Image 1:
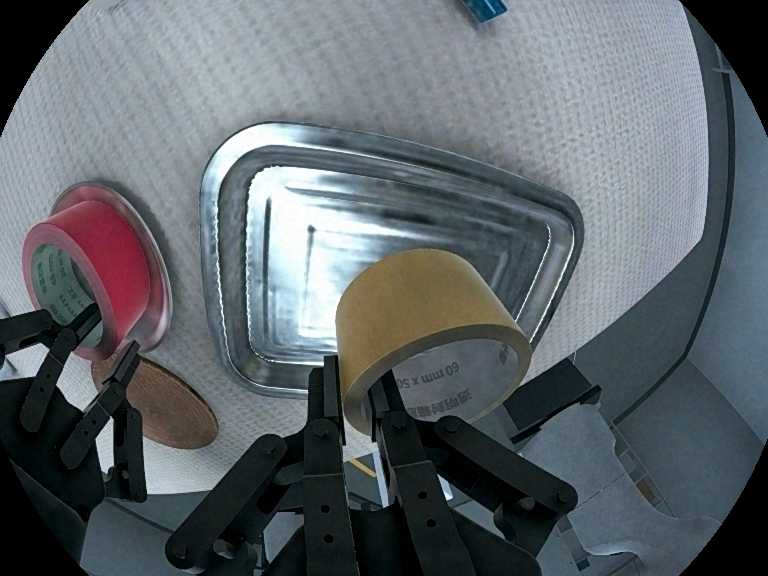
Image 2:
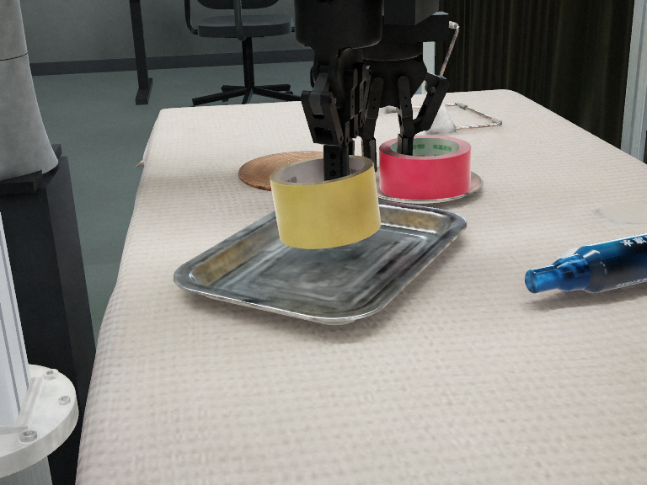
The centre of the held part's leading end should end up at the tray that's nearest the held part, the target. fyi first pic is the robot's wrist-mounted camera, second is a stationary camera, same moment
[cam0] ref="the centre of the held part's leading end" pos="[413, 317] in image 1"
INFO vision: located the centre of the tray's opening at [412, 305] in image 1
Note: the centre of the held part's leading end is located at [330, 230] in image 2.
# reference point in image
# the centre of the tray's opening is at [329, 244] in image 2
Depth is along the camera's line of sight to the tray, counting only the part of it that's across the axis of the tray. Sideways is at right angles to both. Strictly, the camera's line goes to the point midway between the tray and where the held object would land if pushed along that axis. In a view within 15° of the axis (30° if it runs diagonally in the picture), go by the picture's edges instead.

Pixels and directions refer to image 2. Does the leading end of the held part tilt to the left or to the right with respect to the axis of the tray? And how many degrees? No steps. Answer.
6° right

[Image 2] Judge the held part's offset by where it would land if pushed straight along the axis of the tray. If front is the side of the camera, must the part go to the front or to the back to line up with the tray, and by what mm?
To the front, 3.0 mm.

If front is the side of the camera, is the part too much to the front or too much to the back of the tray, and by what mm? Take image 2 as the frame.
Too much to the back, 3.0 mm.

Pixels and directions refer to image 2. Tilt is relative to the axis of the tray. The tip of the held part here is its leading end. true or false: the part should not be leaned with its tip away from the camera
false

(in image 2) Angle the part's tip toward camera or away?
away
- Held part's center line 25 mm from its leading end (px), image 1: [425, 348]
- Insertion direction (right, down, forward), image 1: [-0.18, -0.48, 0.86]
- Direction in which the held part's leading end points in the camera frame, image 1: [-0.18, -0.58, 0.80]
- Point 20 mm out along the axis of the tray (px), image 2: [328, 223]
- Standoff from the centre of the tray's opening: 13.0 mm
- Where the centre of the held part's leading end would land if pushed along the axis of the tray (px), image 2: [330, 243]
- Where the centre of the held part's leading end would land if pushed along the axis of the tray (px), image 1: [407, 305]

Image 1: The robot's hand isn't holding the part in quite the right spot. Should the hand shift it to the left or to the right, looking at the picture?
It should shift it to the right.

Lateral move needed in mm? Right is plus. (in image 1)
2.8 mm
